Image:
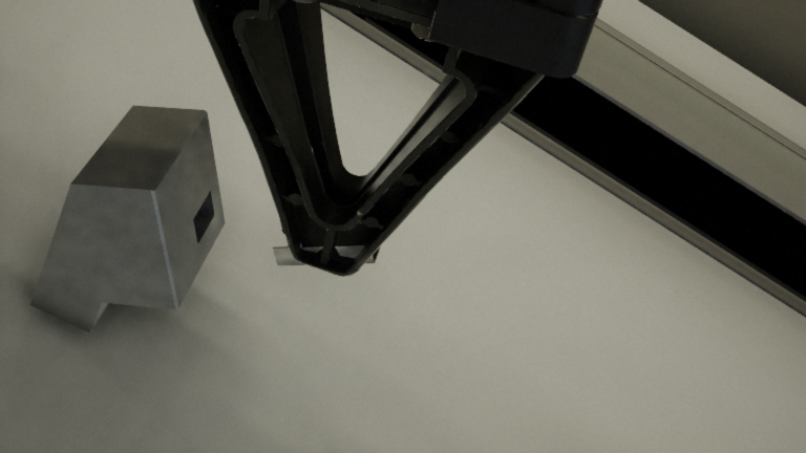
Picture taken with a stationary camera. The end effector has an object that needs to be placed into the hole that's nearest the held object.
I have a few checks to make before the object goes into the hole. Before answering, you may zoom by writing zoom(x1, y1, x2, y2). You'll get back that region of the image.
zoom(150, 150, 330, 330)
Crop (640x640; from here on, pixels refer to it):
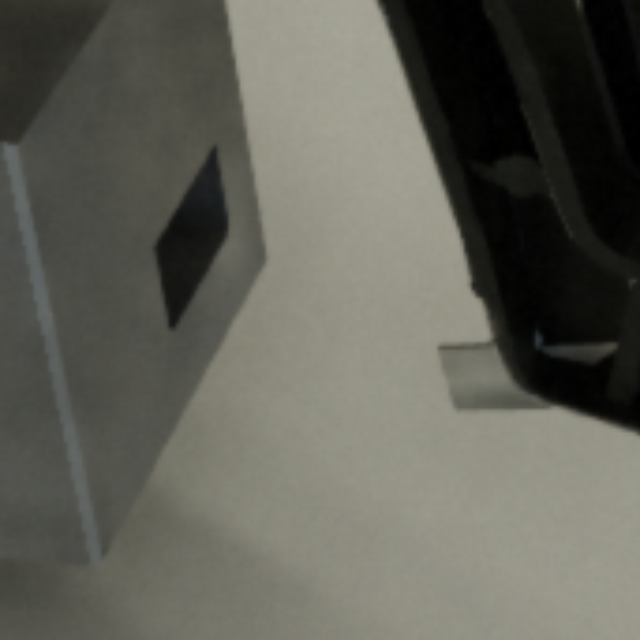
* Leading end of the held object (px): (469, 336)
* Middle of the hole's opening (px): (193, 238)
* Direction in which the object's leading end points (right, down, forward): [-0.97, 0.03, 0.25]
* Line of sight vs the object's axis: 69°
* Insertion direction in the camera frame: [-0.98, -0.08, 0.16]
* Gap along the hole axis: 19.6 mm
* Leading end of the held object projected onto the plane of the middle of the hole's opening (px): (156, 310)
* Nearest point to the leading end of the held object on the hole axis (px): (499, 263)
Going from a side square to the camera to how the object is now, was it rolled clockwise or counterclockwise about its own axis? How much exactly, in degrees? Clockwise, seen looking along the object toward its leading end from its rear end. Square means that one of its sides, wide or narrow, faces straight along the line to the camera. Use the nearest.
Counterclockwise, 34°
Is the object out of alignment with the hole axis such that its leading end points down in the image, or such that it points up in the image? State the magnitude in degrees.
Down, 6°
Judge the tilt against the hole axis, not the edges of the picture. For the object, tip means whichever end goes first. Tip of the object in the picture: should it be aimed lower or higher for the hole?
higher
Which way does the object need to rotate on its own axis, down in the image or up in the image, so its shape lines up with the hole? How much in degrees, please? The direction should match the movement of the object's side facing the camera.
Down, 2°
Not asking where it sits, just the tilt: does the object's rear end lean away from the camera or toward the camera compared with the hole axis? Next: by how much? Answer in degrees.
Toward, 6°
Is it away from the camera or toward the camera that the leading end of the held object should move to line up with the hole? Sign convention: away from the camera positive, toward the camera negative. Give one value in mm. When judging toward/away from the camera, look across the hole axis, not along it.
5.2
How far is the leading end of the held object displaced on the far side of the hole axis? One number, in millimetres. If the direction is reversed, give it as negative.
-5.2
